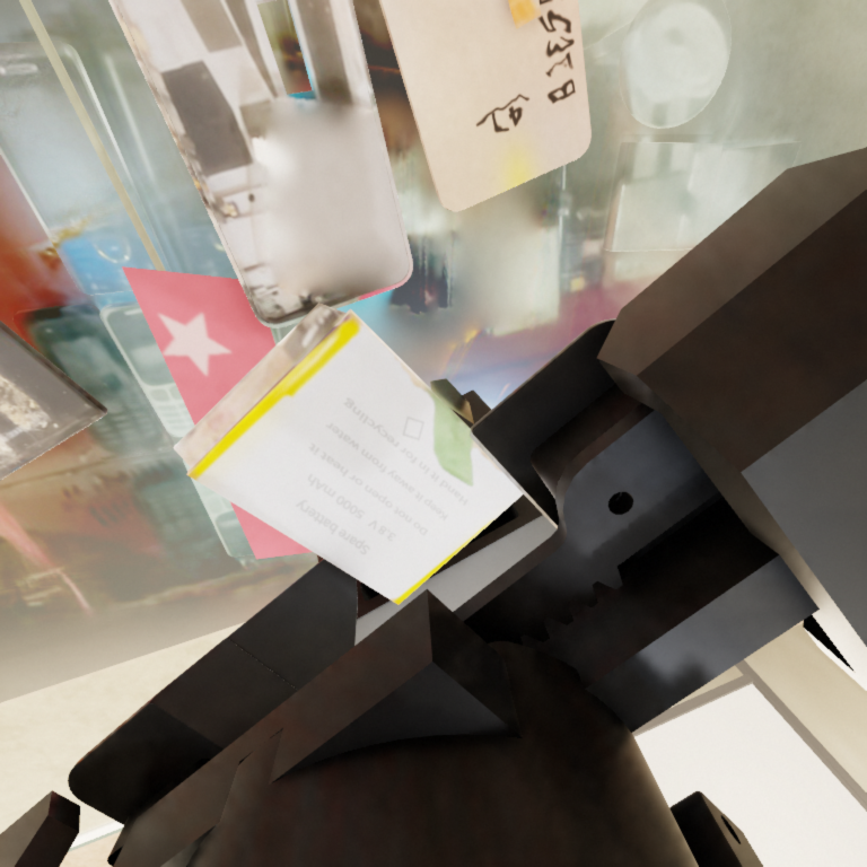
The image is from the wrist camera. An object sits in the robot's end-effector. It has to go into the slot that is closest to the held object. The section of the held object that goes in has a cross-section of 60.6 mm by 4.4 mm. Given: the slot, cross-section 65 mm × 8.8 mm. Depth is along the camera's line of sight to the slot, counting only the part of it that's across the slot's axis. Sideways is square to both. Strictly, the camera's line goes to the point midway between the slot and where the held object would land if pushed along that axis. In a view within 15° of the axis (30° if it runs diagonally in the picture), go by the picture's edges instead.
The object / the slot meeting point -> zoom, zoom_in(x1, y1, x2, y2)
zoom_in(110, 140, 650, 680)
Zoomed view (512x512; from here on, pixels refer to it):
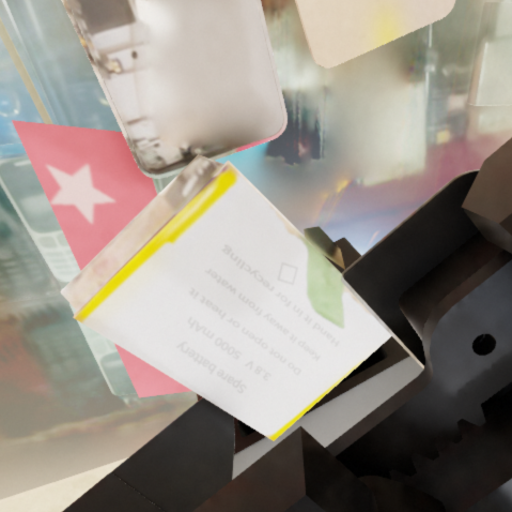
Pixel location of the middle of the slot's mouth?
(312,389)
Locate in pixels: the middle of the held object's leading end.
(333,385)
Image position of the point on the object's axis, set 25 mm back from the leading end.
(287,349)
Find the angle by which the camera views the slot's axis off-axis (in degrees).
39 deg
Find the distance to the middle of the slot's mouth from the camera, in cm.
18.3 cm
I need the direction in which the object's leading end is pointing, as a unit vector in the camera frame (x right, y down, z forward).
[0.63, 0.59, 0.50]
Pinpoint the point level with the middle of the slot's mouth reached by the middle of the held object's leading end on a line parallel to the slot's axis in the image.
(341,402)
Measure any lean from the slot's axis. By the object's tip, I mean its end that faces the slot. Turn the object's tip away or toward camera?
away
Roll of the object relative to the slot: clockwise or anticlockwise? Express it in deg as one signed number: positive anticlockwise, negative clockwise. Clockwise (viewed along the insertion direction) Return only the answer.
-1
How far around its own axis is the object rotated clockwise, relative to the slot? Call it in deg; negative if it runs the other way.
1
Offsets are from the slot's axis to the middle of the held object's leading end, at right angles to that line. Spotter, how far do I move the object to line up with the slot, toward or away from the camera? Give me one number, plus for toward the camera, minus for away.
-12.2 mm
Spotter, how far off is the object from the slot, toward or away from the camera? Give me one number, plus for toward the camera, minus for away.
+12.2 mm
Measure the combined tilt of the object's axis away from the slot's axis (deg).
20 deg
